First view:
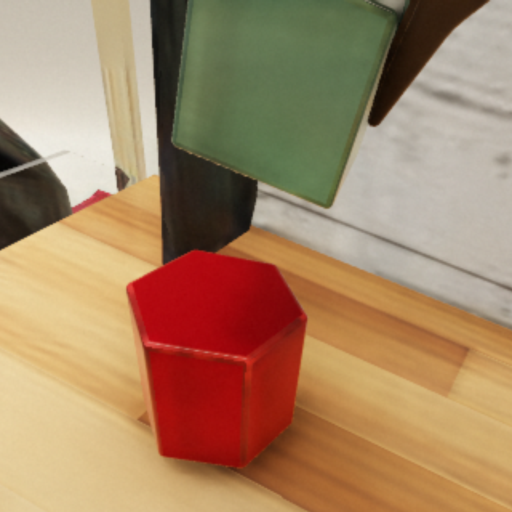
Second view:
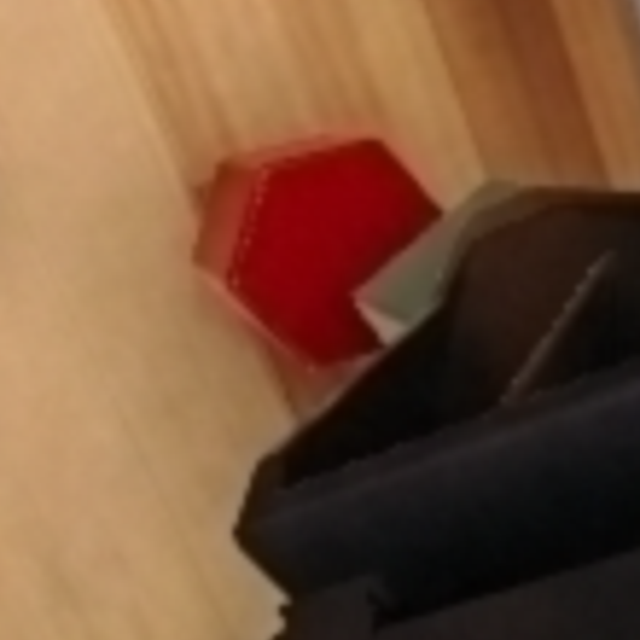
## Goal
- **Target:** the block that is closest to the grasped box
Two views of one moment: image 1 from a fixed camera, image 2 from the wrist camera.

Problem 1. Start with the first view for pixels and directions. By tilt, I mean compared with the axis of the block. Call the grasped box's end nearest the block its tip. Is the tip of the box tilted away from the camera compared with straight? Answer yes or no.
no

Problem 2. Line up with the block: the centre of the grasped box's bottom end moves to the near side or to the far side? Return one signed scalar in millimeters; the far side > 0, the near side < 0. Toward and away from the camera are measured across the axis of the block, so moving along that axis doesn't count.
-2

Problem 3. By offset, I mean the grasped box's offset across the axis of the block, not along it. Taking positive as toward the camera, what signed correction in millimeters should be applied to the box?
+2 mm

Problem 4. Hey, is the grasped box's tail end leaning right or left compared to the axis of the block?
Right
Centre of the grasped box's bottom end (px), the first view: [273, 154]
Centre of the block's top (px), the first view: [217, 298]
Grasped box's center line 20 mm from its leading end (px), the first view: [302, 36]
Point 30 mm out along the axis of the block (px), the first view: [216, 172]
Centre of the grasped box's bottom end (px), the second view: [467, 306]
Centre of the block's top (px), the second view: [345, 255]
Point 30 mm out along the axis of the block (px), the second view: [399, 275]
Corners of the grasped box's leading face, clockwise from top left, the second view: [347, 294], [490, 173], [573, 316], [445, 434]
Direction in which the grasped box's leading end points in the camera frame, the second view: [-0.51, -0.24, 0.83]
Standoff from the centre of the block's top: 34 mm
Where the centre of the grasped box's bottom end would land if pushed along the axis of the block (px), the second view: [398, 279]
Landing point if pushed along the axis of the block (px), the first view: [263, 296]
